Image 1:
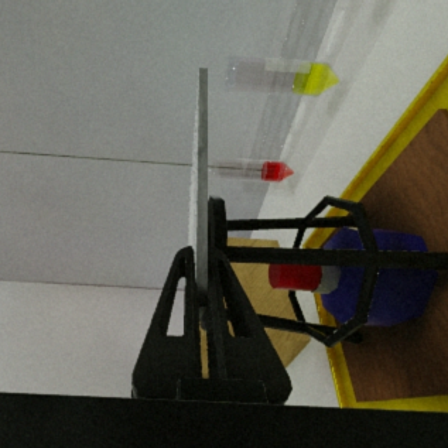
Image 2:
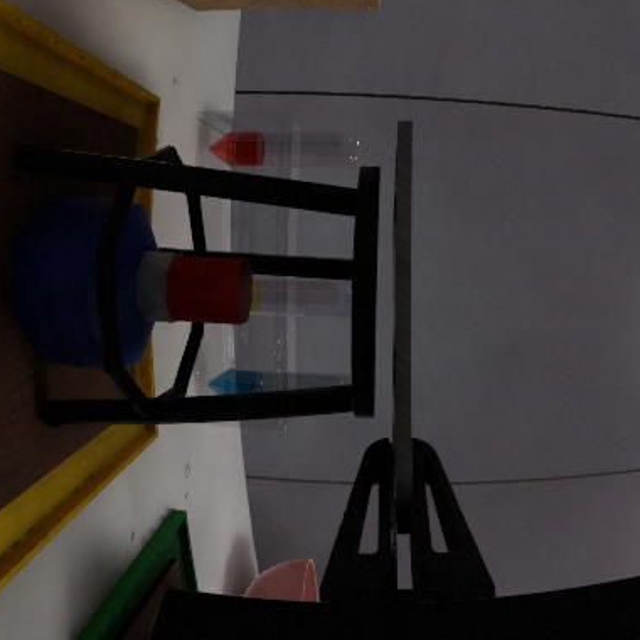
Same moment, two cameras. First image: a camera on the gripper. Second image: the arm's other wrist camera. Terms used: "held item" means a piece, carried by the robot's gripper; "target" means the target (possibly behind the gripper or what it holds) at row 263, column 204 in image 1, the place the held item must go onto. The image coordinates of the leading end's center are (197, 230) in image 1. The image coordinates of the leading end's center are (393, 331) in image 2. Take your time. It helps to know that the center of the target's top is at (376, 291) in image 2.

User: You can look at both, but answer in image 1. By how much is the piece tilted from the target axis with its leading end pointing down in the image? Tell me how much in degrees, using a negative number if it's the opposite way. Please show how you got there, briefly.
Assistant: Leading end at (197, 230)
10 mm back along its center line: (182, 230)
If it were straight, that would be at (182, 230)
The difference has a component of 0.4 px down in the image
At about 1.48 px/mm, that's 0.4 / 1.48 = 0.3 mm
Its back end leans asin(0.3 / 10) = 2° that way, so its leading end points up in the image
Answer: -2

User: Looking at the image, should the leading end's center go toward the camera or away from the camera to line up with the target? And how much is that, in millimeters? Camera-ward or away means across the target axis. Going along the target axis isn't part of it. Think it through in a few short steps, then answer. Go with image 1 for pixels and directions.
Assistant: Image 1: leading end at (197, 230), target at (204, 263)
Image 2: leading end at (393, 331), target at (376, 291)
Let g be the gap along the axis, d the offset away from image 1's camera, and s the offset downward in image 1
s ≈ -22.7 mm
In image 1 it looks 6.4 mm out along the axis: 1.0 g + 0.1 d + 0.01 s = 6.4
In image 2 it looks 15.9 mm across the axis (down is positive): -0.87 d - 0.48 s = 15.9
Solving: g = 7.2 mm, d = -5.8 mm
Answer: away, 5.8 mm

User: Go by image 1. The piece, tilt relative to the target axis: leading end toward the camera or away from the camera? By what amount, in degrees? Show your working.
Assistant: If it were straight, the piece would be seen about 86° from end-on
It's seen about 87° from end-on
Its back end leans 87 - 86 = 1° away from the camera, so its leading end points toward the camera
Answer: toward, 1°

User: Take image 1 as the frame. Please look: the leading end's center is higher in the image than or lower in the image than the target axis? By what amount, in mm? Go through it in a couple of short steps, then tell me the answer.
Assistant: Leading end at (197, 230), target at (204, 263)
Gap along the axis ≈ 7.1 mm
Pushed straight on, it lands at (207, 231)
Its miss has a component of 32.5 px up in the image
Scale that way ≈ 1.43 px/mm
Offset = 32.5 / 1.43 = 22.7 mm
Answer: higher, 22.7 mm

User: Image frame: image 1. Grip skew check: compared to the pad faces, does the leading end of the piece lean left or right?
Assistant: right
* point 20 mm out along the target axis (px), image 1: (177, 262)
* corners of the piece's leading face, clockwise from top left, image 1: (207, 68), (207, 306), (191, 331), (193, 202)
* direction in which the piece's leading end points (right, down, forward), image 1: [1.00, 0.03, 0.01]
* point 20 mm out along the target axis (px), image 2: (430, 292)
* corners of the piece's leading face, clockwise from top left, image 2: (397, 120), (396, 534), (392, 455), (393, 216)
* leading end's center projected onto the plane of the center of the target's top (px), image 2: (375, 330)
